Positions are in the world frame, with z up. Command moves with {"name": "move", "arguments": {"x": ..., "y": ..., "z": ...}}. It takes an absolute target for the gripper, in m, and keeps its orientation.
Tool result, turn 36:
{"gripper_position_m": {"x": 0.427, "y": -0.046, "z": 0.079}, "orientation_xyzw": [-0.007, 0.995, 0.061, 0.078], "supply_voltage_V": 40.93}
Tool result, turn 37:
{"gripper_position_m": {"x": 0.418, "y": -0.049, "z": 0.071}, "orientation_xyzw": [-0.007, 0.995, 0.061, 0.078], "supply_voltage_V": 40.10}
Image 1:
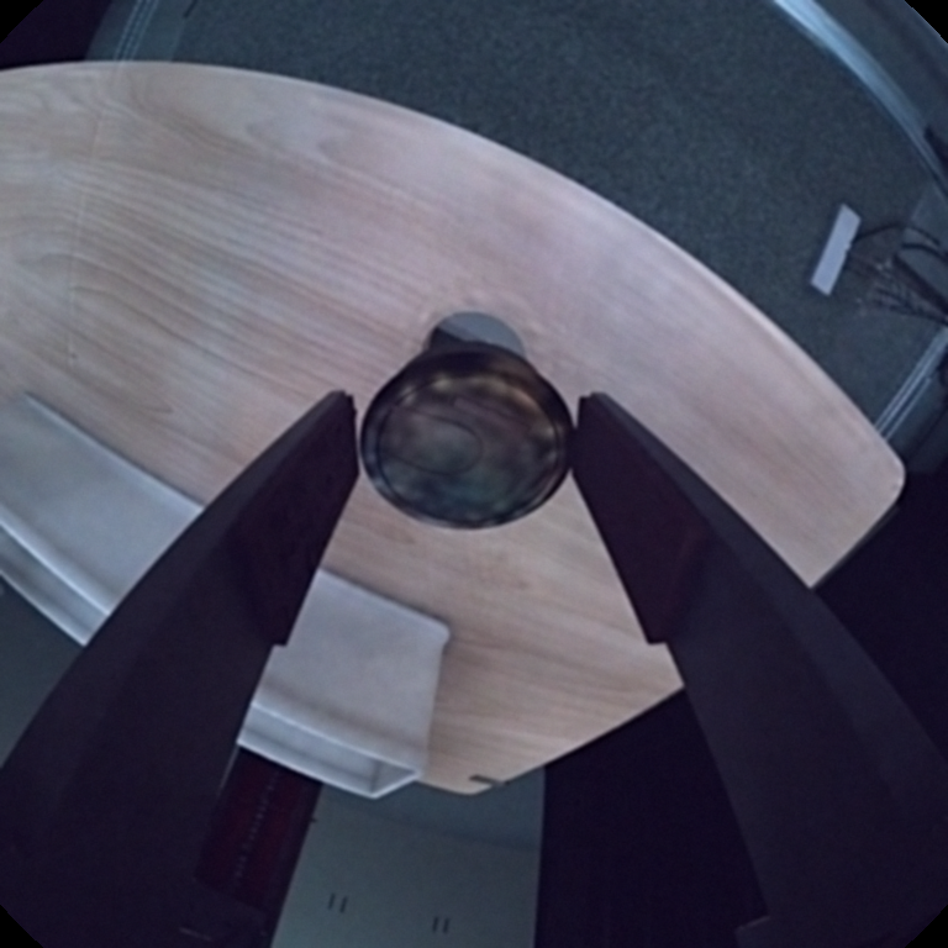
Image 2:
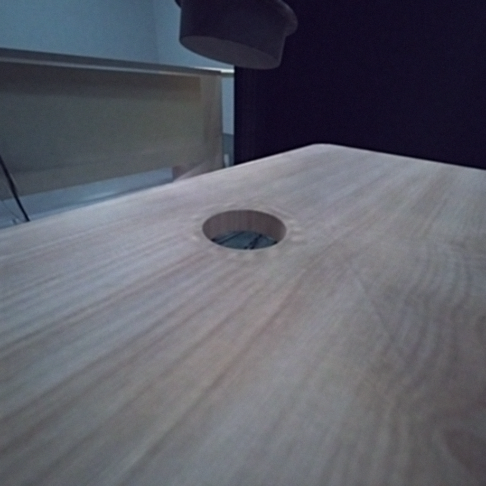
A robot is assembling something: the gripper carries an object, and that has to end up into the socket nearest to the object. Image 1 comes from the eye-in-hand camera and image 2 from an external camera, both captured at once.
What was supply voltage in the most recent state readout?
40.10 V
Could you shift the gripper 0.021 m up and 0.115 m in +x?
{"name": "move", "arguments": {"x": 0.533, "y": -0.049, "z": 0.092}}
